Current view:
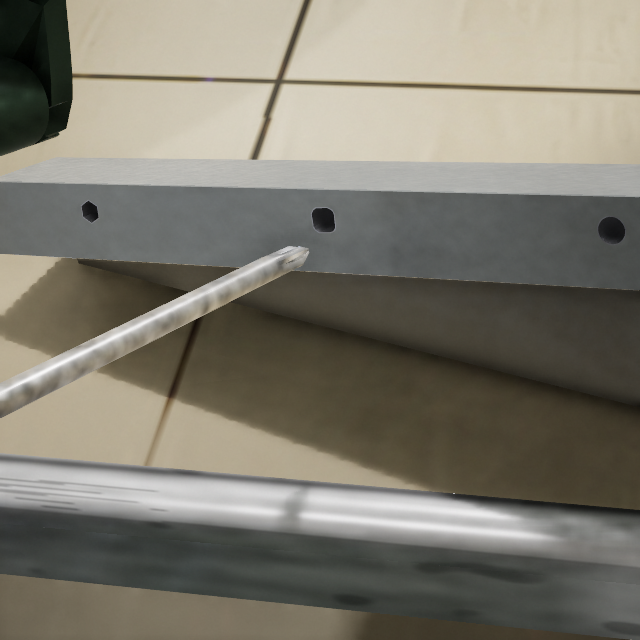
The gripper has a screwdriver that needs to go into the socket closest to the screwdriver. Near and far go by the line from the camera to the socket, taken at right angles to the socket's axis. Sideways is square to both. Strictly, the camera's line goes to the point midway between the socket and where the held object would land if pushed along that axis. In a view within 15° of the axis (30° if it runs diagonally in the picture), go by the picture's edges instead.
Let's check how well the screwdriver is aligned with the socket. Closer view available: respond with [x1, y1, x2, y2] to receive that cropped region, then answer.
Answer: [240, 170, 400, 330]
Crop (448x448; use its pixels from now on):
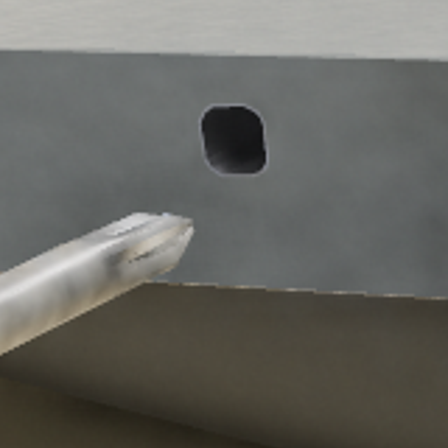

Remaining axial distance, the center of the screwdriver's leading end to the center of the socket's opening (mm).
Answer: 11.8 mm

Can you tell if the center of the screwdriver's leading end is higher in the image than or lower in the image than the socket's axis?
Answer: lower

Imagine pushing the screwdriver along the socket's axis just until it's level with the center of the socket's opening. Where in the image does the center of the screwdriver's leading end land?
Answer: (260, 187)

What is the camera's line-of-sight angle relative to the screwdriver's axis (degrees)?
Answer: 35 degrees

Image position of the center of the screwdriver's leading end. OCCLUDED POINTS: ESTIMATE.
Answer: (187, 225)

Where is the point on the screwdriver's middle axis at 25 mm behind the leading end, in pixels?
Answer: (19, 307)

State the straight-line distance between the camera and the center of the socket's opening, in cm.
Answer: 36.3 cm

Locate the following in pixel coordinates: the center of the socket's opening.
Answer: (234, 140)
